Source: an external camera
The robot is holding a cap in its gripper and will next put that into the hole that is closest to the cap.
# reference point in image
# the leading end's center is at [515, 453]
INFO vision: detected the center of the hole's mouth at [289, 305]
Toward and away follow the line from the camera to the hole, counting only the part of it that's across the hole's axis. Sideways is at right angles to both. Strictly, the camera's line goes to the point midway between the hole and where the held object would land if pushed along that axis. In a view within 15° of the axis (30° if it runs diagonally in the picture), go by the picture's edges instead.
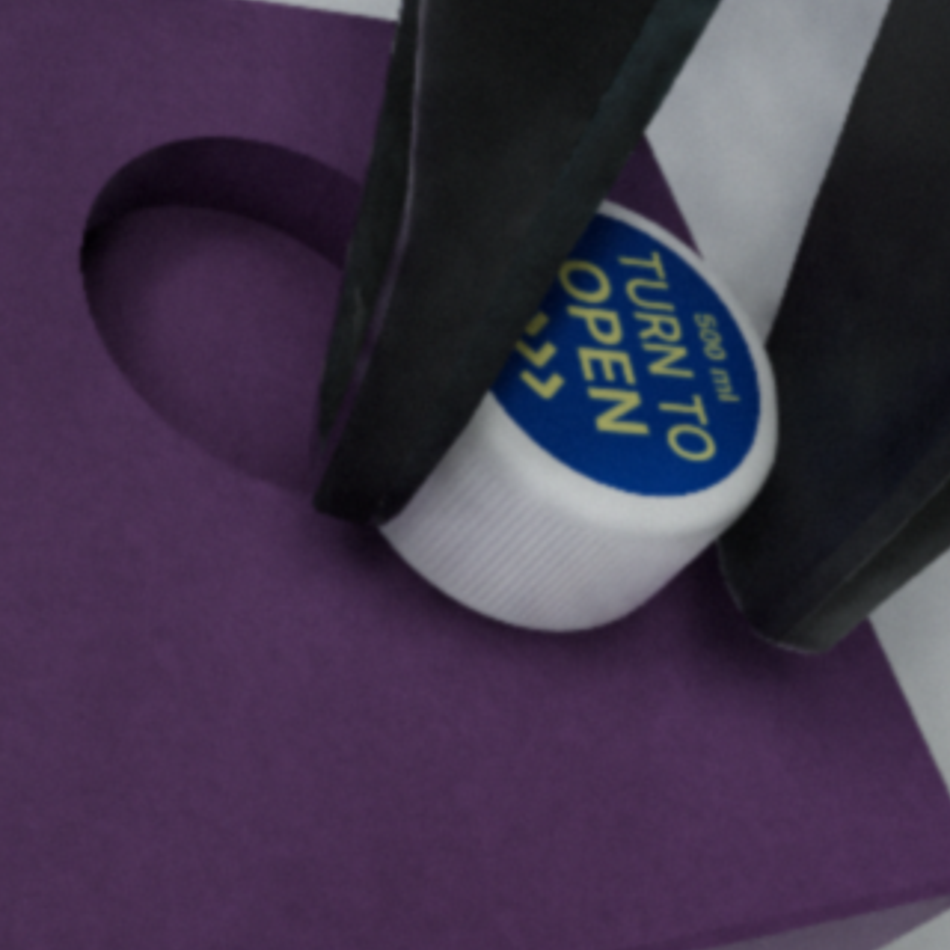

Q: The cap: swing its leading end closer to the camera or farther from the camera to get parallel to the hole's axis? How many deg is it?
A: closer, 4.6°
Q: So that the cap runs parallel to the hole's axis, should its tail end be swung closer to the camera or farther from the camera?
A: farther
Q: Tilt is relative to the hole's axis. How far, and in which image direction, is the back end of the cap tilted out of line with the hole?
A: 1.5° to the left
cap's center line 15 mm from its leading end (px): [608, 351]
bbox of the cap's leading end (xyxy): [337, 293, 681, 632]
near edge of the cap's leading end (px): [423, 579]
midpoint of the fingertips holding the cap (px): [546, 458]
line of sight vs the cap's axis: 42.0°
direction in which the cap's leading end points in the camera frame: [-0.44, 0.58, 0.68]
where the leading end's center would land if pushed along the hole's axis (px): [498, 471]
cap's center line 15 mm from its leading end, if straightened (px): [619, 346]
